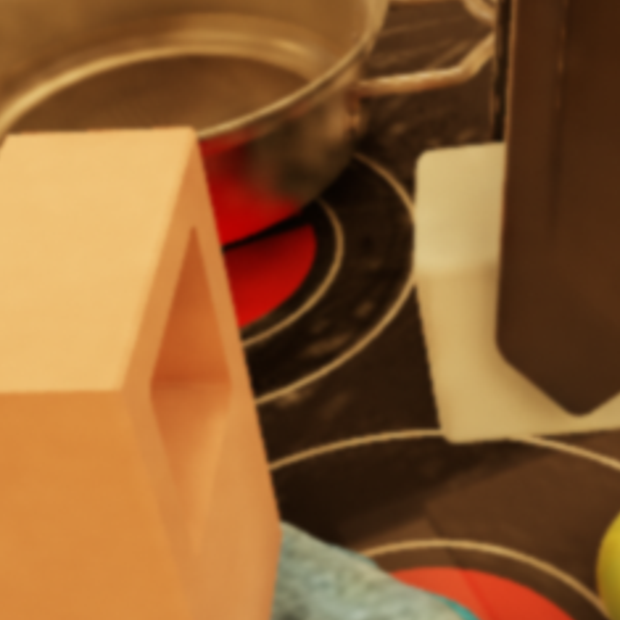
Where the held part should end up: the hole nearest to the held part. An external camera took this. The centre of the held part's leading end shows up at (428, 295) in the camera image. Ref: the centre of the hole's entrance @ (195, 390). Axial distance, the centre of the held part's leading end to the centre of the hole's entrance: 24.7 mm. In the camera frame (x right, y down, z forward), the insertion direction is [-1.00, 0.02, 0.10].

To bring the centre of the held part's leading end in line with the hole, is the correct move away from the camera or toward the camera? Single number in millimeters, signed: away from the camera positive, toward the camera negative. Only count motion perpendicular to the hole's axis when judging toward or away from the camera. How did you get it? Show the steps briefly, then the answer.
Leading end at (428, 295), hole at (195, 390)
Gap along the axis ≈ 24.7 mm
Pushed straight in, it lands at (202, 301)
Its miss has a component of 9.7 px away from the camera
Scale that way ≈ 2.23 px/mm
Offset = 9.7 / 2.23 = 4.3 mm
Answer: -4.3

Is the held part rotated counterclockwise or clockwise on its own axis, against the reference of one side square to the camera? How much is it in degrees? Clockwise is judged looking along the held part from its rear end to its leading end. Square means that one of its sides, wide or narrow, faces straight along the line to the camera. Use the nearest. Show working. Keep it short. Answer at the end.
Across its leading end, its midline runs from (412, 202) to (442, 379)
Square to the camera, that would run from (416, 188) to (440, 401)
So it's rolled about 33° counterclockwise
Answer: 33 deg counterclockwise

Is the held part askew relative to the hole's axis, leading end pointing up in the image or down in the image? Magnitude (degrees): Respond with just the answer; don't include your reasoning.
5 deg down

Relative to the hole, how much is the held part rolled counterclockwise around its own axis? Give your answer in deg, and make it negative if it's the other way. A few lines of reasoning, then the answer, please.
Across its leading end, its midline runs from (412, 202) to (442, 379)
Matched to the hole, that would run from (412, 209) to (442, 372)
So it's rolled about 6° clockwise
Answer: -6
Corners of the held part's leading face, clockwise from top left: (414, 147), (442, 318), (442, 450), (410, 267)
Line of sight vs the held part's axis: 85 deg
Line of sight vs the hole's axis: 76 deg
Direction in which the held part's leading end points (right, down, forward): [-0.99, 0.10, 0.12]
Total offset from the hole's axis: 10.4 mm
